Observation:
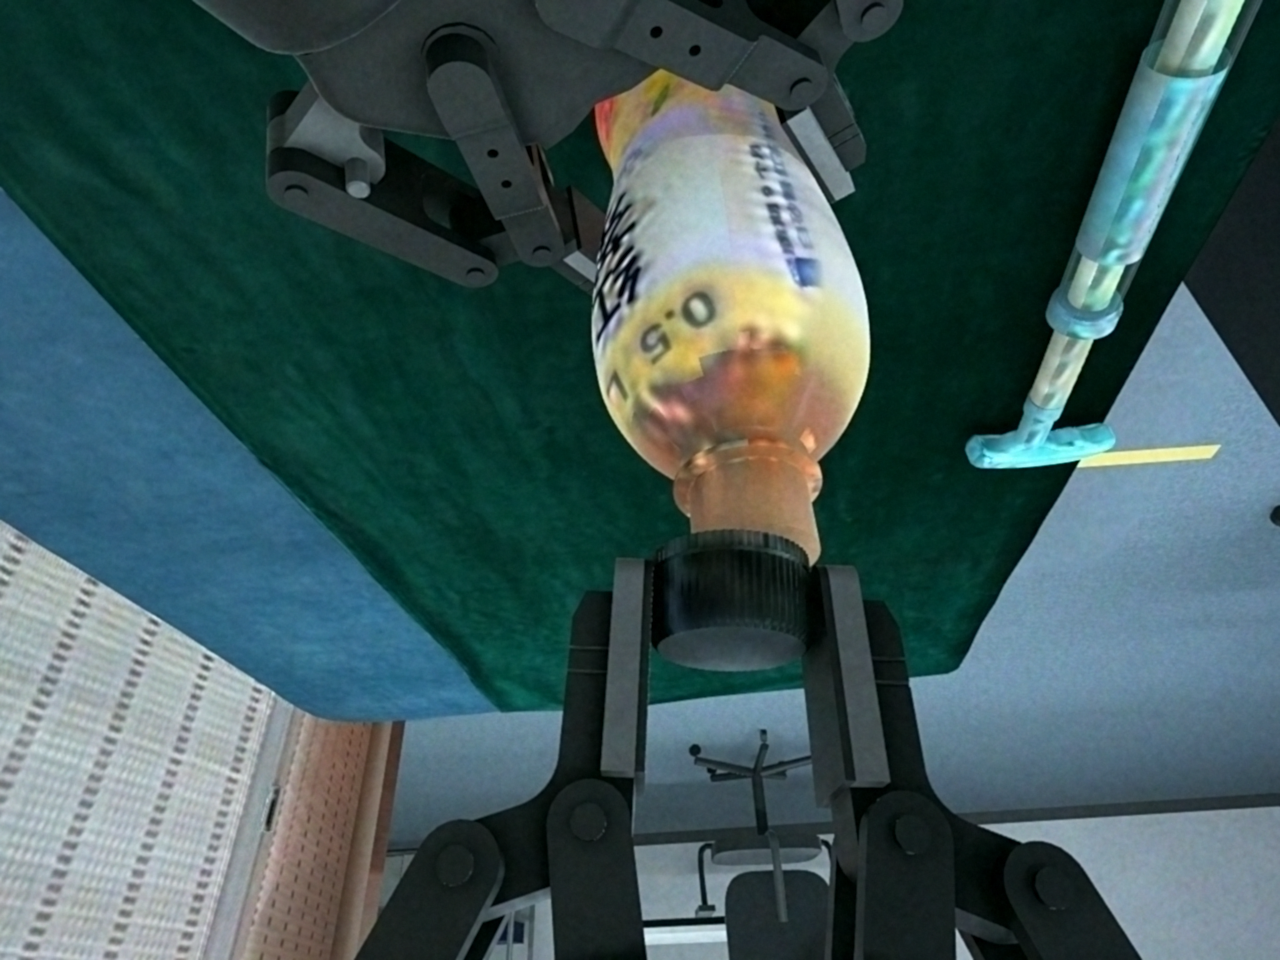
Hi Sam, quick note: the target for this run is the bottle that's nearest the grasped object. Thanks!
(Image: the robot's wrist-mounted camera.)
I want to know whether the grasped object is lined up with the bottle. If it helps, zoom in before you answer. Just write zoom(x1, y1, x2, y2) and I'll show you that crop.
zoom(570, 390, 850, 670)
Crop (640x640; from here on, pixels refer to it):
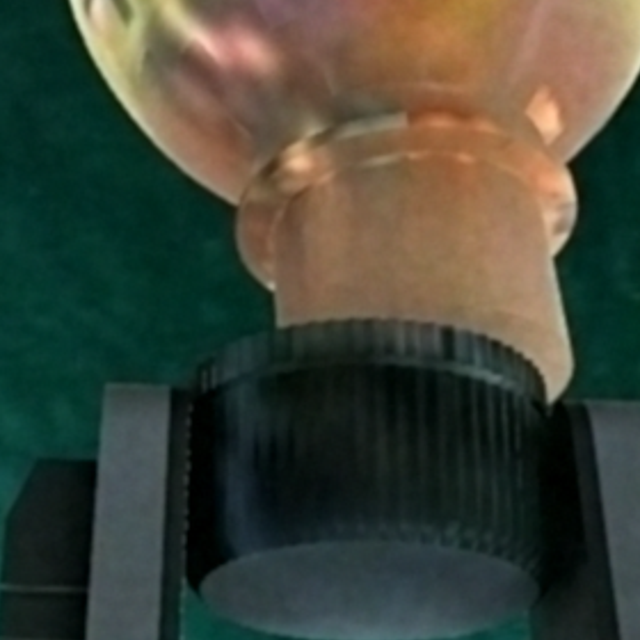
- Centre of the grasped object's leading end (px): [363, 396]
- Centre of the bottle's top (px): [426, 382]
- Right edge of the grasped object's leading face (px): [546, 389]
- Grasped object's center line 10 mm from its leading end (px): [366, 510]
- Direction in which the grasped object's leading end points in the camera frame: [0.04, -0.87, 0.50]
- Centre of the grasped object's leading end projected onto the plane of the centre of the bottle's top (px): [360, 368]

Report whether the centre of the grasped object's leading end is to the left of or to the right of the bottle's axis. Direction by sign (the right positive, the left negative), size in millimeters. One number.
-5.4

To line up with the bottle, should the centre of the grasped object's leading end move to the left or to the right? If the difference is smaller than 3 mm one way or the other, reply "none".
Right

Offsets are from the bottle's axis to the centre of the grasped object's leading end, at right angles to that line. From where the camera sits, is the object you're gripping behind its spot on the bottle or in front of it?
In front

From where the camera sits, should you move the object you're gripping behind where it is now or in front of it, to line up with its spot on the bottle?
Behind

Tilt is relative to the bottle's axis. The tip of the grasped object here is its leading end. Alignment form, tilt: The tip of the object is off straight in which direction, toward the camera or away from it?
The tip is off straight by 4° toward the camera.

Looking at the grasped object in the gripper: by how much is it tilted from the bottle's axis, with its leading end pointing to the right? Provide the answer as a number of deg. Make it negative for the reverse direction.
+4

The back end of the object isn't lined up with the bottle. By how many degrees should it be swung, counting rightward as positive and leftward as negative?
+4°
